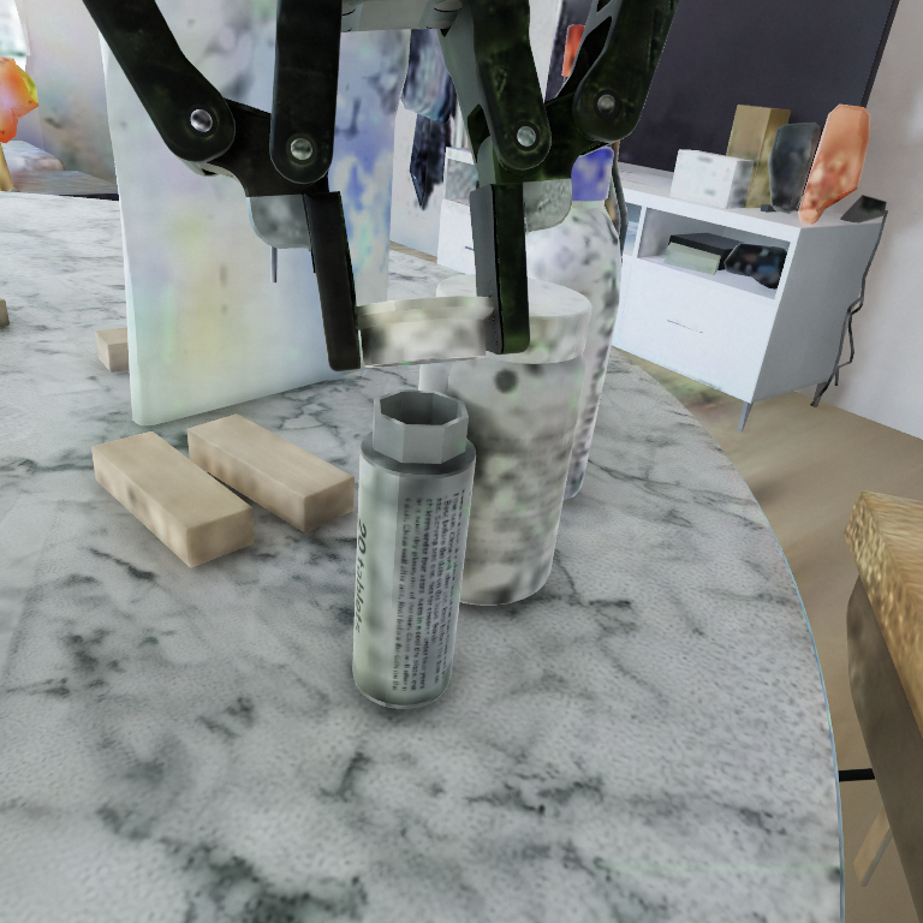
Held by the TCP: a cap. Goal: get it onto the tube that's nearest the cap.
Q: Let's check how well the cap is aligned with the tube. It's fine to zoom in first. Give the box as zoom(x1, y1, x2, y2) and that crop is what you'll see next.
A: zoom(310, 310, 520, 520)
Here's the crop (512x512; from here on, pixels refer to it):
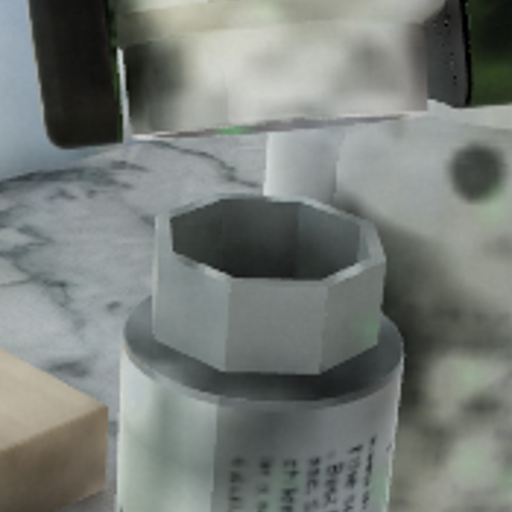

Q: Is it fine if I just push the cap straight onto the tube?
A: Not yet. Tilt the cap's top 9 deg right and 23 deg toward the camera, pivoting on its bottom. Then guide it straight on.

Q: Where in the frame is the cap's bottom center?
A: [280, 128]

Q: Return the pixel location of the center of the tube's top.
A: [269, 237]

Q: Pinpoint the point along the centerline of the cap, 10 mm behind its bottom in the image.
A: [272, 22]

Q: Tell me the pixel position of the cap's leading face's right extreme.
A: [429, 116]

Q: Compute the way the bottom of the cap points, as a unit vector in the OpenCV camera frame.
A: [0.08, 0.99, 0.09]

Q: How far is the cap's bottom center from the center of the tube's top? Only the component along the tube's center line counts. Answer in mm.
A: 11 mm

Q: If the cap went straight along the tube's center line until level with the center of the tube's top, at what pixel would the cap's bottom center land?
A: [272, 235]
